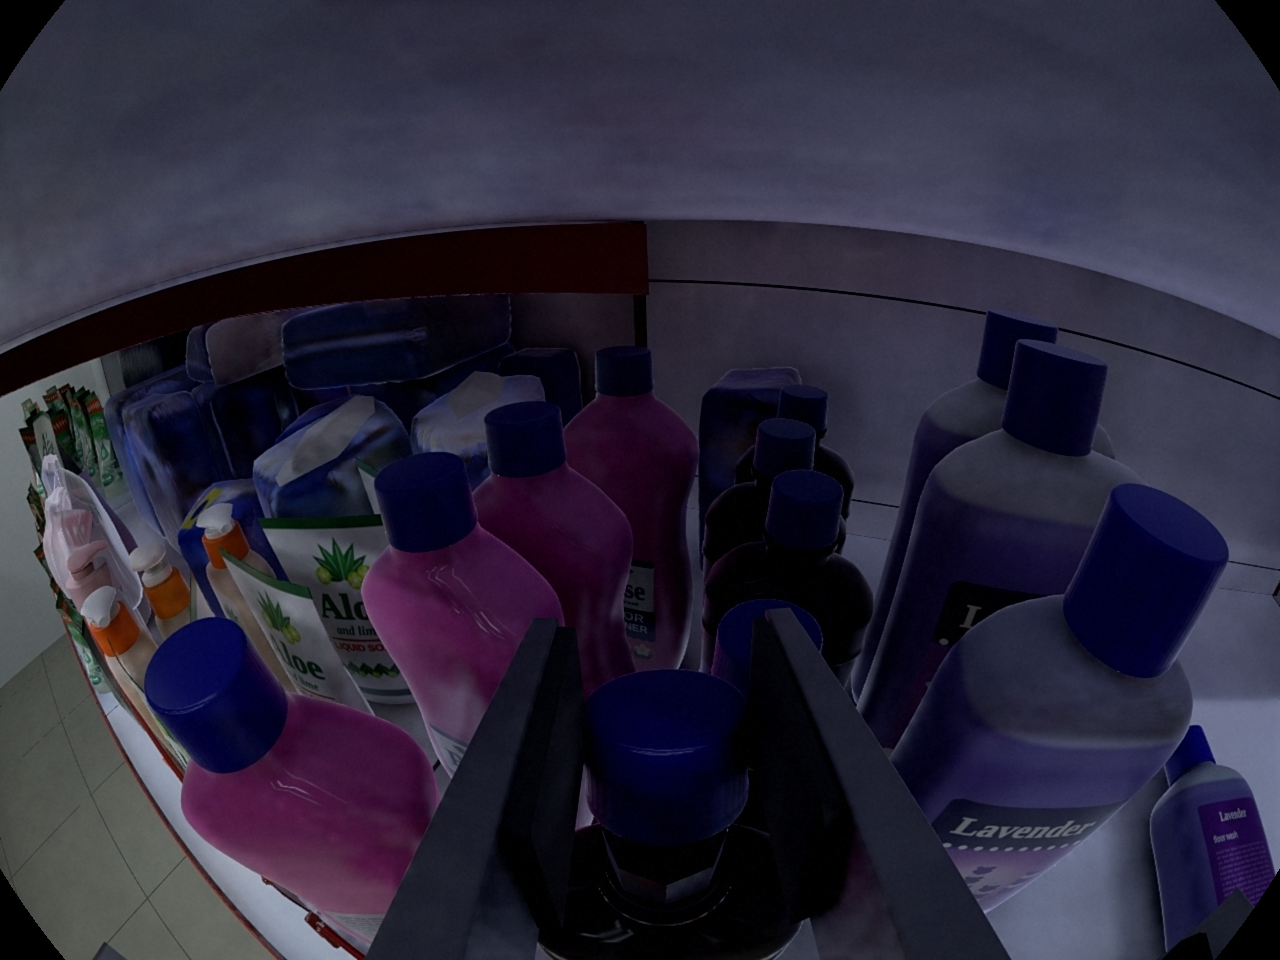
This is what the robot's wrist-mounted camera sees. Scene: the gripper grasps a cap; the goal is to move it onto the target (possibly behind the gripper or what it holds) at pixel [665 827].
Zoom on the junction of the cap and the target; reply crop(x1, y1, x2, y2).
crop(530, 690, 800, 960)
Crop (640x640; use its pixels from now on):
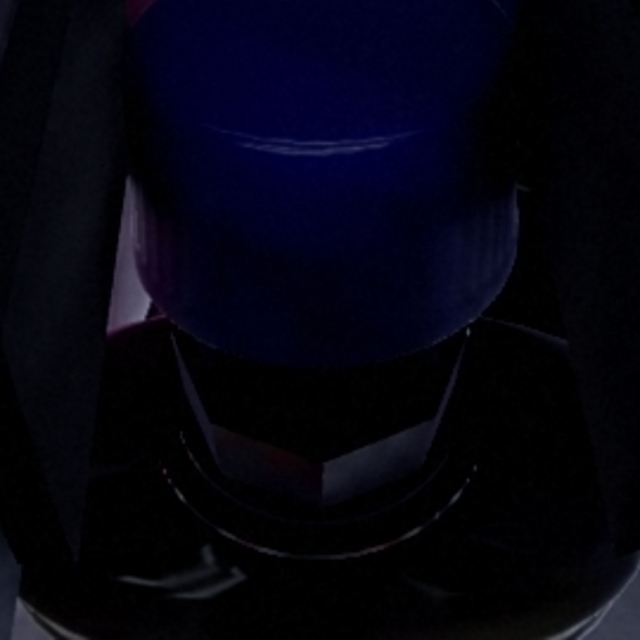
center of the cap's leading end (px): (324, 238)
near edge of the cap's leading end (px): (319, 370)
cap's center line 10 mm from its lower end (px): (322, 135)
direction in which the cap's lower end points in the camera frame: [0.04, 0.99, 0.10]
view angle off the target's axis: 24.0°
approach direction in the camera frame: [0.03, 0.89, 0.46]
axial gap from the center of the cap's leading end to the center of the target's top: 8 mm
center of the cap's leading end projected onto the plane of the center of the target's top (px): (324, 281)

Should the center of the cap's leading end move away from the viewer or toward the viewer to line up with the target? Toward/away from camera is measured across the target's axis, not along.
toward

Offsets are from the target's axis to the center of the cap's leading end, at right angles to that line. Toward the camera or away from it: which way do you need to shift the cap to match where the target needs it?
Toward

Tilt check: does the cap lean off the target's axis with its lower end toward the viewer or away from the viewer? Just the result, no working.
toward

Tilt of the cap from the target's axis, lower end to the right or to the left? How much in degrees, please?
1.6° right

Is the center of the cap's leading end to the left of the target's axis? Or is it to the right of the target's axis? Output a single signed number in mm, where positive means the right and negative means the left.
0
